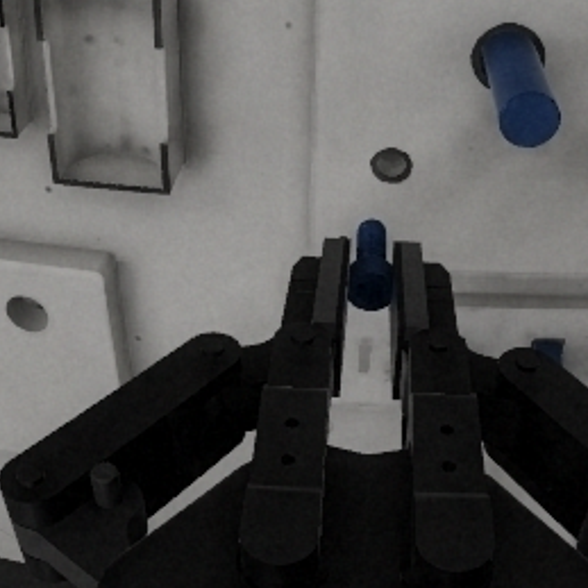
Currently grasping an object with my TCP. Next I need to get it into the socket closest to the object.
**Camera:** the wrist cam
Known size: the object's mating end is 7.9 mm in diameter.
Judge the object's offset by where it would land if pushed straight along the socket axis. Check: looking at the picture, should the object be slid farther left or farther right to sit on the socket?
Farther right
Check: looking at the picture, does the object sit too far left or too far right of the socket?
Too far left
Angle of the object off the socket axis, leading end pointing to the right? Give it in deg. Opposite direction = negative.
-0.9
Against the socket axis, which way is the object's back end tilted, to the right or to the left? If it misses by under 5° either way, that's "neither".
neither
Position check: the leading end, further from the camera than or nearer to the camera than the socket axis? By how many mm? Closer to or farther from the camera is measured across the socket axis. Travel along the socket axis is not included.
further, 2 mm
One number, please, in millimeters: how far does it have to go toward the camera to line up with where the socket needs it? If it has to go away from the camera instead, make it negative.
+2 mm
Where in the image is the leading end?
(372, 230)
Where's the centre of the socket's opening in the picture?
(391, 165)
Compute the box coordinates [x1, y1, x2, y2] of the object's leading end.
[357, 218, 386, 242]
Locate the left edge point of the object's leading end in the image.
(357, 230)
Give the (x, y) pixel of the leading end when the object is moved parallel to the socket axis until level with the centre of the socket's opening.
(375, 169)
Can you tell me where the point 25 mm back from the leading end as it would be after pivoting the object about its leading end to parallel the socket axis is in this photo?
(369, 286)
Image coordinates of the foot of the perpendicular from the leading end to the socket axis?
(390, 226)
